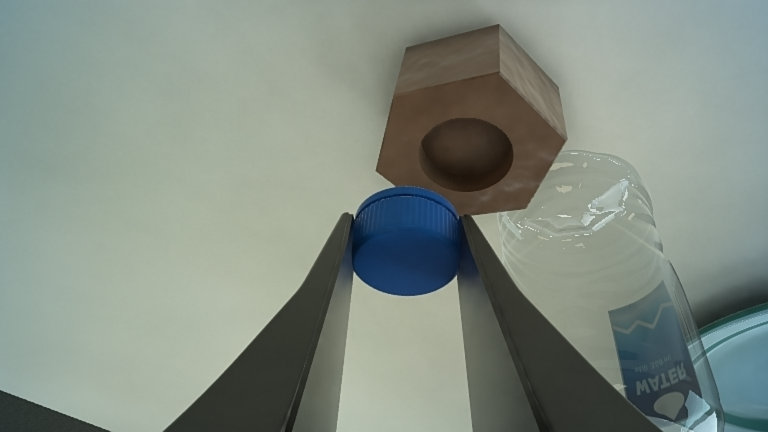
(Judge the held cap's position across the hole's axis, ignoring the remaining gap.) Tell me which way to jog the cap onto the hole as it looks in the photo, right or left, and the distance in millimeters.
Right, 15.4 millimeters
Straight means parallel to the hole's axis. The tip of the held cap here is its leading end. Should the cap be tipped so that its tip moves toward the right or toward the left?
Its tip should move toward the right.
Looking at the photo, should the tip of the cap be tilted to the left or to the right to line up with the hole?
To the right.
